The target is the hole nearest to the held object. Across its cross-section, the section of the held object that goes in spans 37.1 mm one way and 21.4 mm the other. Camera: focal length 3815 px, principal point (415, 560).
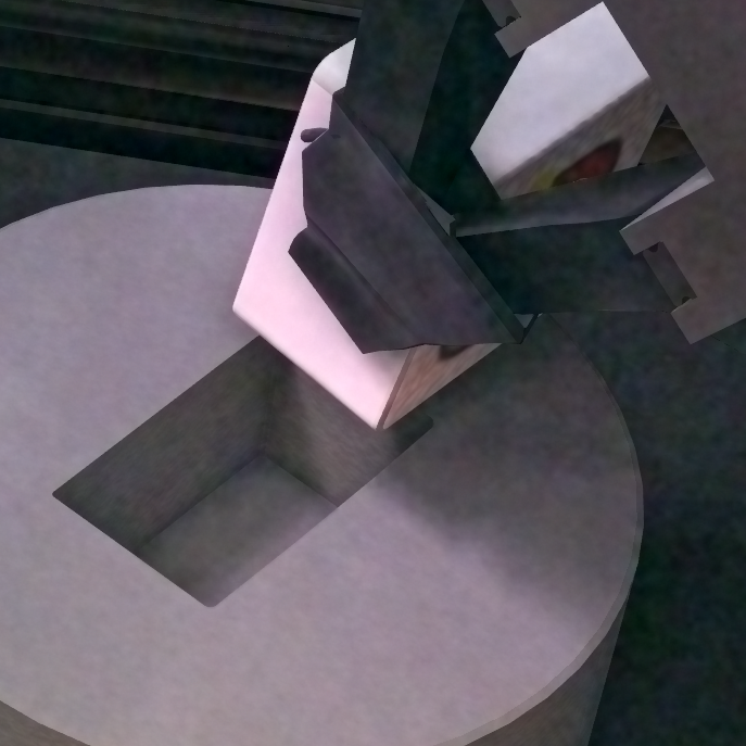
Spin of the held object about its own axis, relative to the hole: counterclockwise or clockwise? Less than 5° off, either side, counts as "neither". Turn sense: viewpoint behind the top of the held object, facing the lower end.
neither

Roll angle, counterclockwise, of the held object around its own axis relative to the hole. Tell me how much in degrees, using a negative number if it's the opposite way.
0

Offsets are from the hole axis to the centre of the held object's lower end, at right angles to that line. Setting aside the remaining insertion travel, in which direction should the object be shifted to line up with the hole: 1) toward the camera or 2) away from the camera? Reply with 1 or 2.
1

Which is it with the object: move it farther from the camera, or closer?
Move it closer to the camera, 12.6 mm.

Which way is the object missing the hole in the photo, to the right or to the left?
It's missing it to the right.

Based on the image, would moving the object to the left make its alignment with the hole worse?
No

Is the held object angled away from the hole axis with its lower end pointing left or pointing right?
Left

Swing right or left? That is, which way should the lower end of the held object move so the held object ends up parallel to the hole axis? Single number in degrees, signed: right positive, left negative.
9

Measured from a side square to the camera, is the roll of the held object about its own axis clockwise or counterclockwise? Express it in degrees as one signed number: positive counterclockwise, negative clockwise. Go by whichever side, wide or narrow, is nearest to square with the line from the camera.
-23
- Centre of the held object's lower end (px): (407, 303)
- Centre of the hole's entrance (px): (248, 458)
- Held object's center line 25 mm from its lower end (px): (476, 138)
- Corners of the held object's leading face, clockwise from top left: (227, 318), (438, 175), (580, 289), (374, 440)
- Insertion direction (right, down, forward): [-0.14, 0.66, 0.74]
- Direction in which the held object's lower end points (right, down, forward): [-0.28, 0.62, 0.73]
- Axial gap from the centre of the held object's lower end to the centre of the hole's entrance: 14.6 mm
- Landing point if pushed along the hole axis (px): (389, 397)
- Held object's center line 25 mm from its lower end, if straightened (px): (441, 129)
